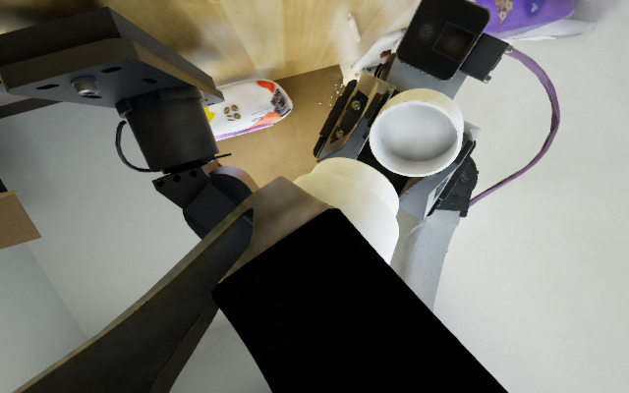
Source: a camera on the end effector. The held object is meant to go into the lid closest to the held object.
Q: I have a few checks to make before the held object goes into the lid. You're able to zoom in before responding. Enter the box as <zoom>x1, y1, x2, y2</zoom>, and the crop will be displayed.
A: <zoom>310, 50, 520, 260</zoom>
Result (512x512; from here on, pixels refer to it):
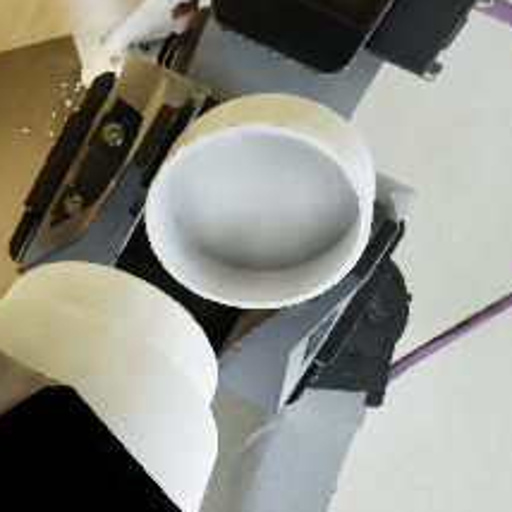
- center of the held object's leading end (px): [103, 351]
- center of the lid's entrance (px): [248, 226]
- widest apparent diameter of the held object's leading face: 228 px
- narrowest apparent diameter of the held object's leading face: 142 px
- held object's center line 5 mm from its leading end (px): [88, 379]
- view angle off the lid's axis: 33°
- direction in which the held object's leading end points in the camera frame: [0.45, -0.70, 0.55]
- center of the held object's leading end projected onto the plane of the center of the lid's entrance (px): [173, 208]
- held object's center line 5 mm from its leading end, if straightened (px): [89, 378]
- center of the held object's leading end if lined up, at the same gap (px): [196, 381]
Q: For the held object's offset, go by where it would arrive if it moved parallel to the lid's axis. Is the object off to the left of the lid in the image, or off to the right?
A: It's off to the left.
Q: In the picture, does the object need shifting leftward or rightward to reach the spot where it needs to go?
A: It needs shifting rightward.
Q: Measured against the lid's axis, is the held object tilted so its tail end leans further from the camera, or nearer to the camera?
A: further
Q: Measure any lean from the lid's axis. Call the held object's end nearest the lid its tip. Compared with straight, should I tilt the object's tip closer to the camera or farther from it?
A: Farther from the camera.
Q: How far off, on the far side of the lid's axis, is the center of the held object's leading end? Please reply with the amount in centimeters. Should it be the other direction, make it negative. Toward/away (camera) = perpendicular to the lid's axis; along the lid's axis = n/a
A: 0.1
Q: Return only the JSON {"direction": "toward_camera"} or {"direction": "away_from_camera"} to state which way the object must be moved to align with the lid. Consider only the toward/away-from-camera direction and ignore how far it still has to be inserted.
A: {"direction": "toward_camera"}
